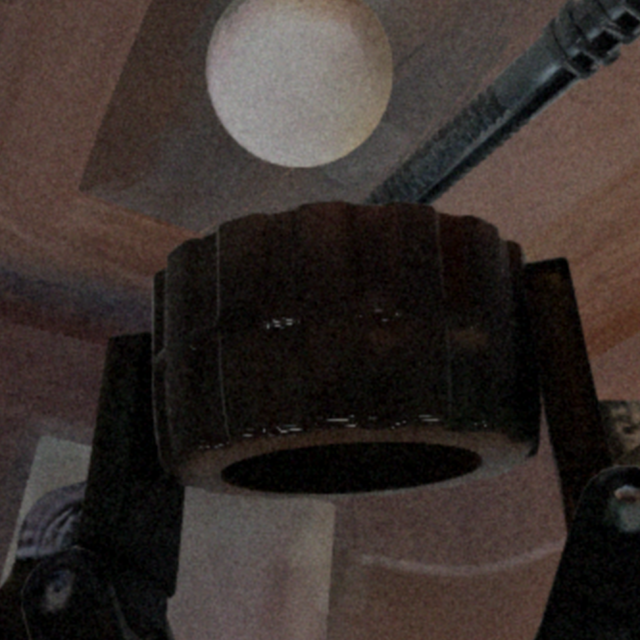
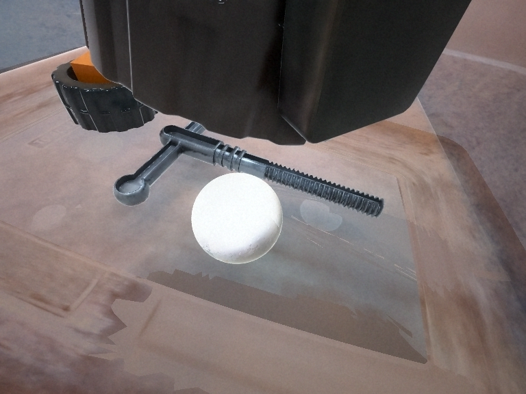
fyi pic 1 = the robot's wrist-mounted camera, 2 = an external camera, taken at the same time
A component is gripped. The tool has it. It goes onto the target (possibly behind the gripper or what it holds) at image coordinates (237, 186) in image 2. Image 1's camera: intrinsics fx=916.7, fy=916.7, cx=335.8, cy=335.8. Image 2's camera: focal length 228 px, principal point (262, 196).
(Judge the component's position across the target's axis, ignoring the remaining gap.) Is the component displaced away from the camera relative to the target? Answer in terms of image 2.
Yes

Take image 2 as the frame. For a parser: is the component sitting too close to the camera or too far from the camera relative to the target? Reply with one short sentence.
It is too far from the camera.

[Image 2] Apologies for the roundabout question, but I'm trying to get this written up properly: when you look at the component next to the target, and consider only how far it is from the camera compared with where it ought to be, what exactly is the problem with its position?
It's too far from the camera

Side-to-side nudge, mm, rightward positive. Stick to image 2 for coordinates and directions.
1.0 mm

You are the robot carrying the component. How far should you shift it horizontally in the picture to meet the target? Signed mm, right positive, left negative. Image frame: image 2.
+1.0 mm

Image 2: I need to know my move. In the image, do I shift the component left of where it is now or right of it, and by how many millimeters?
Right of it, 1.0 mm

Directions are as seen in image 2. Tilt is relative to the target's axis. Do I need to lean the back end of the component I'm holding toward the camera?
Yes.

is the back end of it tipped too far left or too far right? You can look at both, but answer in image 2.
right

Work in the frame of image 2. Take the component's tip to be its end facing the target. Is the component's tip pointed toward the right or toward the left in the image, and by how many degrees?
Toward the left, 13.7°

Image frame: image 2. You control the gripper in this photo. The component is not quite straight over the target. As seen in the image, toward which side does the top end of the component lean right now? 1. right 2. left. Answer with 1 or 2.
1
